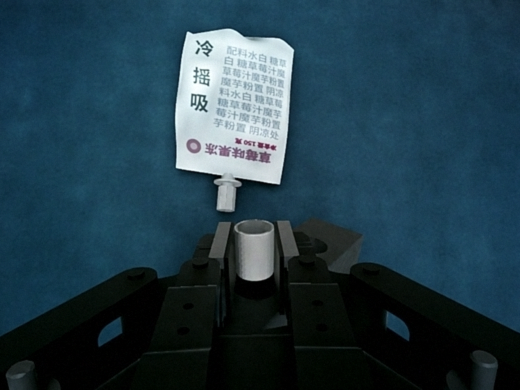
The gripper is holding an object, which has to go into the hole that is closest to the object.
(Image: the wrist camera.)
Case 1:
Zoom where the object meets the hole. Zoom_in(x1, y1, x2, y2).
zoom_in(190, 200, 330, 340)
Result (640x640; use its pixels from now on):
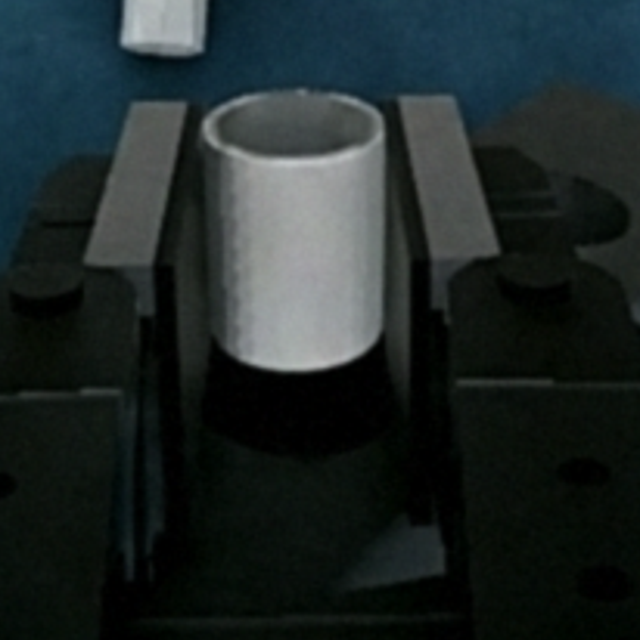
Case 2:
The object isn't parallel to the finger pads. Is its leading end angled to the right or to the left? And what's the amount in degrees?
1° left
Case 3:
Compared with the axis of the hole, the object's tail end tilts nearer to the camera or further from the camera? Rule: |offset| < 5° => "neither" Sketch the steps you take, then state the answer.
Leading end at (296, 327)
20 mm back along its center line: (294, 128)
If it were straight, that would be at (322, 132)
The difference has a component of 1.7 px further from the camera
At about 4.77 px/mm, that's 1.7 / 4.77 = 0.4 mm
Its tail end leans asin(0.4 / 20) = 1° that way, so its leading end points nearer to the camera
Answer: neither
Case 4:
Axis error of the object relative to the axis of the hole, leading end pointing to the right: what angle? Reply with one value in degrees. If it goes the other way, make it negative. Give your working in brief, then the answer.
Leading end at (296, 327)
20 mm back along its center line: (294, 128)
If it were straight, that would be at (322, 132)
The difference has a component of 28.2 px to the left
At about 11.34 px/mm, that's 28.2 / 11.34 = 2.5 mm
Its tail end leans asin(2.5 / 20) = 7° that way, so its leading end points to the right
Answer: 7
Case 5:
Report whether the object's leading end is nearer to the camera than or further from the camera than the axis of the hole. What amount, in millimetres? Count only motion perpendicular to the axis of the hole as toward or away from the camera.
1.6 mm further
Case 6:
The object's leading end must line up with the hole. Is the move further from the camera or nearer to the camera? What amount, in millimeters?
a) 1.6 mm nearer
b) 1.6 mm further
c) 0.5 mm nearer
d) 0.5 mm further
a
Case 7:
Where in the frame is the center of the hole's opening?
(290, 391)
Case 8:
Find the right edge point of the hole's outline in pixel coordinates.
(397, 405)
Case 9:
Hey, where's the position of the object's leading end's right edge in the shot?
(381, 329)
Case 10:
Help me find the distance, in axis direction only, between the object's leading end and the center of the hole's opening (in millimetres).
5.8
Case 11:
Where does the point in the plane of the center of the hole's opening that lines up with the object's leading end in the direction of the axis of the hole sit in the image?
(289, 381)
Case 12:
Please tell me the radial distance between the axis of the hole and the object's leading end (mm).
1.7
